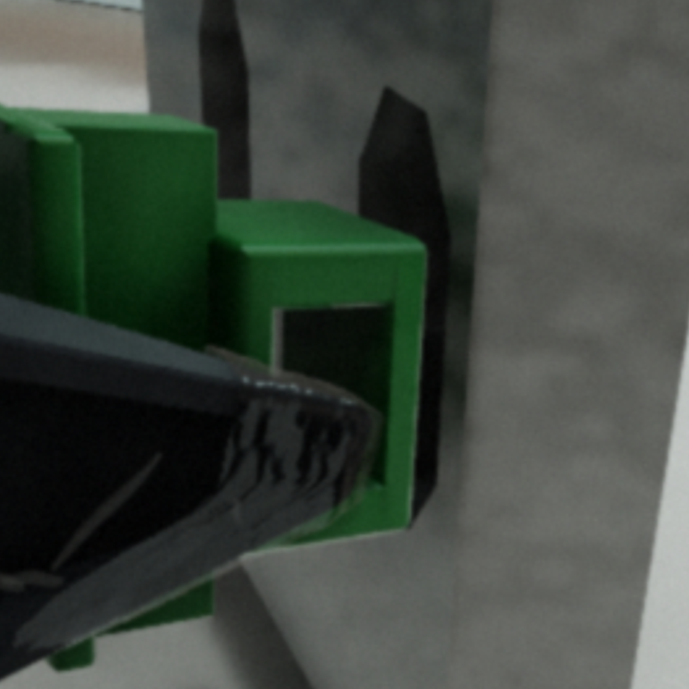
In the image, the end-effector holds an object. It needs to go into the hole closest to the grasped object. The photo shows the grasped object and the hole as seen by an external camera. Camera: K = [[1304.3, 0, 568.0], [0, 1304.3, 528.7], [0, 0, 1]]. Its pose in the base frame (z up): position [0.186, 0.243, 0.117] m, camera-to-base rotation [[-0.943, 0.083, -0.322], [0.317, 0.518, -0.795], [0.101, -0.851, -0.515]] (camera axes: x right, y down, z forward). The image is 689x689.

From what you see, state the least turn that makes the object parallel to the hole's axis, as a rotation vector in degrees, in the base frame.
[-1, 6, -6]

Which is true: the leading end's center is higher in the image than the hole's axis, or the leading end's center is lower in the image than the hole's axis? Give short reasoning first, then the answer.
Leading end at [368, 362], hole at [397, 321]
Gap along the axis ≈ 6.3 mm
Pushed straight in, it lands at [427, 355]
Its miss has a component of 37.6 px toward the bottom of the picture
Scale that way ≈ 9.88 px/mm
Offset = 37.6 / 9.88 = 3.8 mm
=> Lower

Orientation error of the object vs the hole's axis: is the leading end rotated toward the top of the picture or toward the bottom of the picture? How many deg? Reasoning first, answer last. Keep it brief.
Leading end at [368, 362]
10 mm back along its center line: [273, 369]
If it were straight, that would be at [268, 374]
The difference has a component of 4.8 px toward the top of the picture
At about 10.74 px/mm, that's 4.8 / 10.74 = 0.4 mm
Its tail end leans asin(0.4 / 10) = 2° that way, so its leading end points toward the bottom of the picture
=> 2° down

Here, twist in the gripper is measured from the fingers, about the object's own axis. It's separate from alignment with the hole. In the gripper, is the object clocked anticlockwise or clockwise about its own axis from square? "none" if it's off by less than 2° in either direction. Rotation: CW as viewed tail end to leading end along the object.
Anticlockwise

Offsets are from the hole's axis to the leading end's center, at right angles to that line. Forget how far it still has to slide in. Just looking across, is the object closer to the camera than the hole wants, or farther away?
closer

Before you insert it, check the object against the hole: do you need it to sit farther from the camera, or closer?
Farther

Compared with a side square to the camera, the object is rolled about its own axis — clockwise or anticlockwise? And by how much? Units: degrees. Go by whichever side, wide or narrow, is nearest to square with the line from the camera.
17° clockwise

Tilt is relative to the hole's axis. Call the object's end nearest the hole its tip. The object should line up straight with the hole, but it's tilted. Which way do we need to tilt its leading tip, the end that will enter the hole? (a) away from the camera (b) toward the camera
b

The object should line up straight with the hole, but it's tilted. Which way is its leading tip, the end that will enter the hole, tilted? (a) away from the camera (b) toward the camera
a

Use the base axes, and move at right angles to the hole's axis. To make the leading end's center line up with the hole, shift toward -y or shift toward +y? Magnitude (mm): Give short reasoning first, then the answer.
Move toward the bottom of the picture ≈ -3.8 mm, along [-0.07, 0.42, -0.91]
Move away from the viewer ≈ 7.1 mm, along [0.16, -0.89, -0.43]
y: -3.8 × 0.42 + 7.1 × -0.89 = -7.9 mm
=> 7.9 mm -y
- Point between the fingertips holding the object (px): [271, 402]
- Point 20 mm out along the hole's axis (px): [206, 341]
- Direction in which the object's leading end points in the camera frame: [0.80, -0.14, 0.58]
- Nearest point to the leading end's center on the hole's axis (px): [339, 327]
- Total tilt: 9°
